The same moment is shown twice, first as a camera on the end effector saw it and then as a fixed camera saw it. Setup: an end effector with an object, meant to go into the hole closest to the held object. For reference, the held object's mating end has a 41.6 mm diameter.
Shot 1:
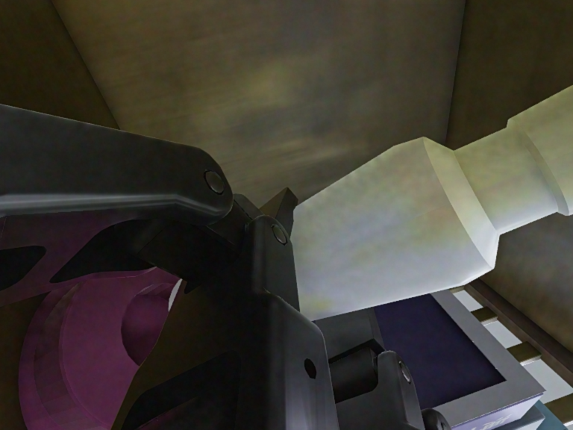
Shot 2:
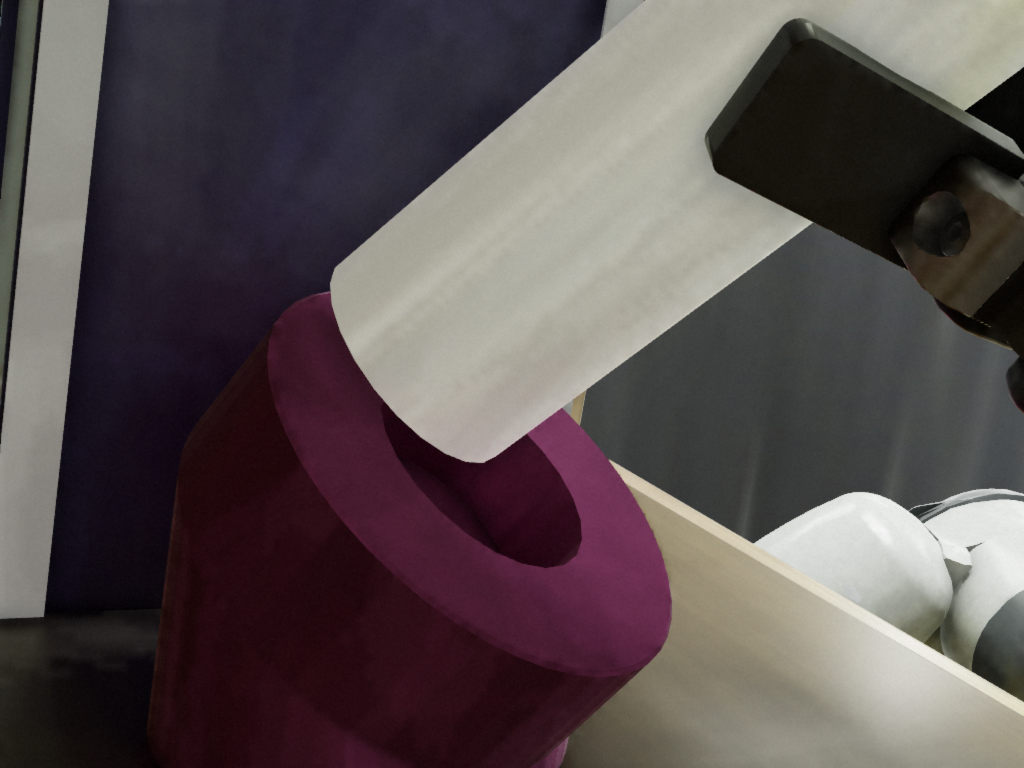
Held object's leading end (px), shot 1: (205, 305)
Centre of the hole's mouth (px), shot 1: (167, 323)
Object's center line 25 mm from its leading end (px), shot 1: (231, 295)
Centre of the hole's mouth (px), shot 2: (484, 466)
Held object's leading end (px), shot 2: (418, 359)
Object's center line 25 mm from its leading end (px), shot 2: (529, 271)
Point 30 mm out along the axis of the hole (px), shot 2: (597, 343)
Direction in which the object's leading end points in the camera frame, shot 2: [-0.74, 0.56, 0.37]
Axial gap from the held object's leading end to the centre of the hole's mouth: 6.3 mm
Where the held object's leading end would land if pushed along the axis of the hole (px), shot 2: (396, 384)
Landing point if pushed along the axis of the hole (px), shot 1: (198, 308)
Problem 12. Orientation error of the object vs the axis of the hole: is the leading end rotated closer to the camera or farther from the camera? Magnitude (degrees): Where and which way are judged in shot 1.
9.9 degrees farther
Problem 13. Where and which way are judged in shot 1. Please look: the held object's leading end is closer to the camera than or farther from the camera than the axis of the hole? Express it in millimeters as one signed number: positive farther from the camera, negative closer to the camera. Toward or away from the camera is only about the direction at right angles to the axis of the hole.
20.3
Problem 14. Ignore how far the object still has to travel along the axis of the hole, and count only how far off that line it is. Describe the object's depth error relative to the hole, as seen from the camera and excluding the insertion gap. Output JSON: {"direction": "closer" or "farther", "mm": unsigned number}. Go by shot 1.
{"direction": "farther", "mm": 20.3}
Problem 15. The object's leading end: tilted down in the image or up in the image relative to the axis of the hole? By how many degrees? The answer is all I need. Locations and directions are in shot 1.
1.9 degrees up
